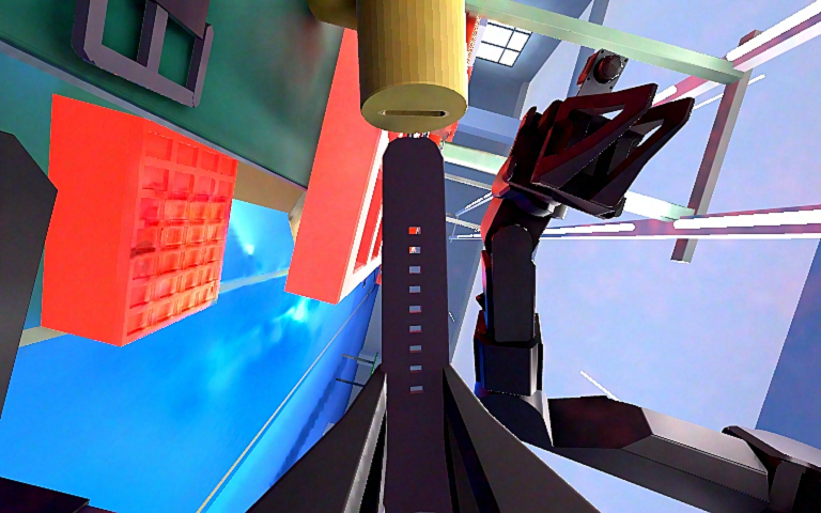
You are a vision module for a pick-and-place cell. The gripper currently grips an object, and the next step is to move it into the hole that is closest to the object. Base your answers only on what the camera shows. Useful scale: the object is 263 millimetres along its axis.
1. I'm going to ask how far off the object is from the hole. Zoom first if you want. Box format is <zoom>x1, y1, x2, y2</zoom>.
<zoom>200, 30, 580, 410</zoom>
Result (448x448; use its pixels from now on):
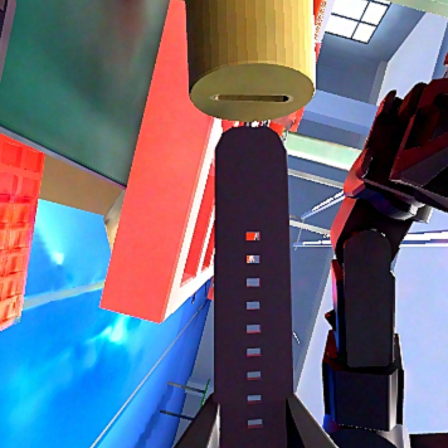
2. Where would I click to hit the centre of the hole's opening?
x=252, y=97
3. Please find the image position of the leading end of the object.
x=250, y=127
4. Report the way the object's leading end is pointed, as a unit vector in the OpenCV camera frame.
[-0.03, -1.00, 0.01]
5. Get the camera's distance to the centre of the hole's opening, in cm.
11.3 cm
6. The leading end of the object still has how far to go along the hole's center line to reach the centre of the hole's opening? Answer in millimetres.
10.7 mm
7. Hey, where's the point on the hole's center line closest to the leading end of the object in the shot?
x=253, y=134
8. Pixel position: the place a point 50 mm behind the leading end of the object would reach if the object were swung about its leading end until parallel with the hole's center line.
x=257, y=307
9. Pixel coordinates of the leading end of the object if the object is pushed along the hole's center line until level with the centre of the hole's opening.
x=248, y=88
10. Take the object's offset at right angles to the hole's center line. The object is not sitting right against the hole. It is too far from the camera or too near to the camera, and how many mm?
Too near to the camera, by 5.6 mm.
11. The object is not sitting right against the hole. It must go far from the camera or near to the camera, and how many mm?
Far from the camera, by 5.6 mm.
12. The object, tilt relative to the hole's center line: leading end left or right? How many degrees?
right, 0.3°
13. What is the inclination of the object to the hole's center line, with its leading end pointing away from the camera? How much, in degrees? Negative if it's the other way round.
1.6
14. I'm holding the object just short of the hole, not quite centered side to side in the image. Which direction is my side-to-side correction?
Rightward.
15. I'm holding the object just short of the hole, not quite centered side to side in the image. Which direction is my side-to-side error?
Leftward.
